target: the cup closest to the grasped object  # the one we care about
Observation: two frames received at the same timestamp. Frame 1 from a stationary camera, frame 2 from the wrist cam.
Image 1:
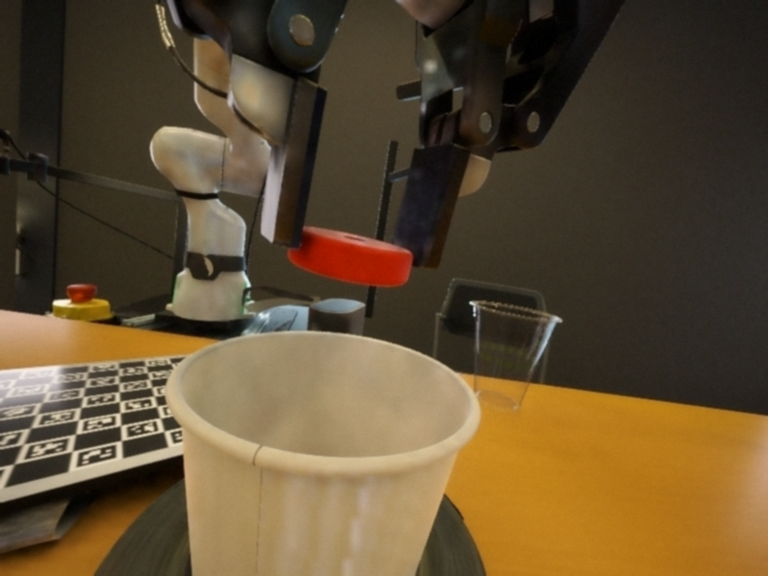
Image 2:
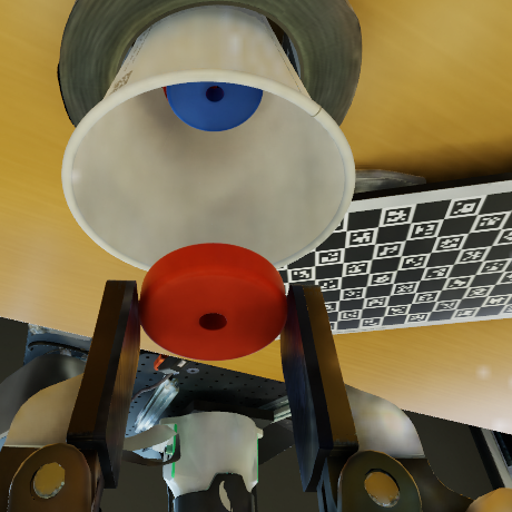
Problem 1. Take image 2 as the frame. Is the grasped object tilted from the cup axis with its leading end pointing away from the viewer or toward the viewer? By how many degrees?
away, 7 degrees
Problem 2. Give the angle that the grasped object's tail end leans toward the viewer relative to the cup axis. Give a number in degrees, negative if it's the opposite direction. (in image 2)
7
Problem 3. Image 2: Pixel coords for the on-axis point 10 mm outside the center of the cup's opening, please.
[209, 224]
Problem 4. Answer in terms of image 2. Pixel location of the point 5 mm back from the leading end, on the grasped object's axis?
[212, 306]
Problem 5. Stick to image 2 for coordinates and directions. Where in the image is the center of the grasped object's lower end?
[212, 290]
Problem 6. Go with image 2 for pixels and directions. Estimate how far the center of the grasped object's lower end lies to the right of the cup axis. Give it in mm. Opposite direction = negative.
0.4
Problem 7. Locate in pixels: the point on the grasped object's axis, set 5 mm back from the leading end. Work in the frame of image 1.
[351, 254]
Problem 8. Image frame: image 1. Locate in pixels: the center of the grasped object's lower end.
[348, 270]
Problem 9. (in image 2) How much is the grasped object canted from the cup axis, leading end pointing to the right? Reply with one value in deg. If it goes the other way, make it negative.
1
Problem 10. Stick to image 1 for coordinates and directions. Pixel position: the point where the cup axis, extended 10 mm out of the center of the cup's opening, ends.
[340, 341]
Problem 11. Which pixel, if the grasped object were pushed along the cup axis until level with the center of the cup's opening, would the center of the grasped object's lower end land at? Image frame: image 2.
[210, 201]
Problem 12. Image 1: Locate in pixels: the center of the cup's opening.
[336, 371]
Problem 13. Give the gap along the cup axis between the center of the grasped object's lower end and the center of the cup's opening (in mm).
32.7 mm
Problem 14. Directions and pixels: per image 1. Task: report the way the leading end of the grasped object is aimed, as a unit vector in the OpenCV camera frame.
[-0.22, 0.95, 0.21]
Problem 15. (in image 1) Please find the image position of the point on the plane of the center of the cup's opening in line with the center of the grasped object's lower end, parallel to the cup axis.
[334, 370]
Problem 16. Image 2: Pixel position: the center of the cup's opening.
[209, 200]
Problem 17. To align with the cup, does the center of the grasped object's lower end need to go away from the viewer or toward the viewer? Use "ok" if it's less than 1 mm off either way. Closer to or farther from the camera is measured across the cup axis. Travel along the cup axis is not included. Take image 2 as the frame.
ok
